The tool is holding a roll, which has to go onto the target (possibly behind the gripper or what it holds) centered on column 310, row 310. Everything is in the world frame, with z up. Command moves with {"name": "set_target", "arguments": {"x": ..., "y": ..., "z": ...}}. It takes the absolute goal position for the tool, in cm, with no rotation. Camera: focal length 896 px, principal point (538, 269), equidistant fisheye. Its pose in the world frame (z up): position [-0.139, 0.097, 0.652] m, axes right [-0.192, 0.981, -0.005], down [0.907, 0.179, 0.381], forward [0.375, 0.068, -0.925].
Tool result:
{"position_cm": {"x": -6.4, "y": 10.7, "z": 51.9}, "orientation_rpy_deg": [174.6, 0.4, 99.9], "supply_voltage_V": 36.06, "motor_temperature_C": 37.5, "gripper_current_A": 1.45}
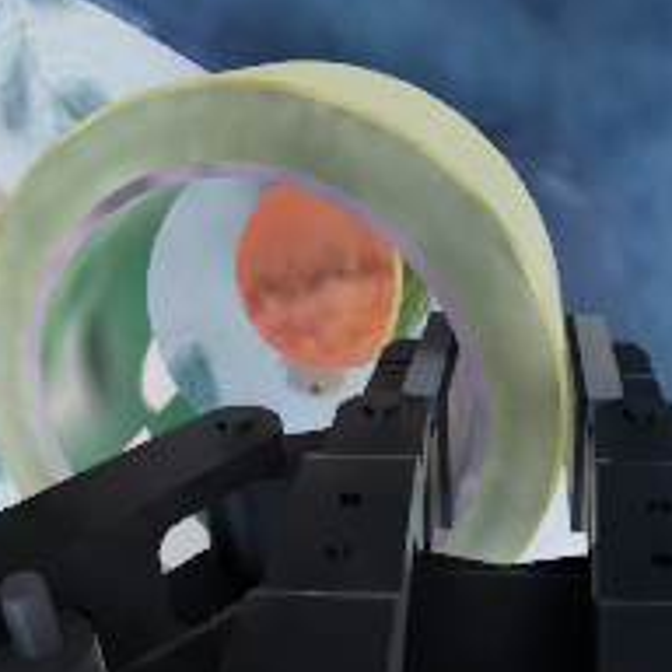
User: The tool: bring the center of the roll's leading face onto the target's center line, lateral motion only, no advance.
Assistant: {"name": "set_target", "arguments": {"x": -6.1, "y": 10.5, "z": 51.9}}
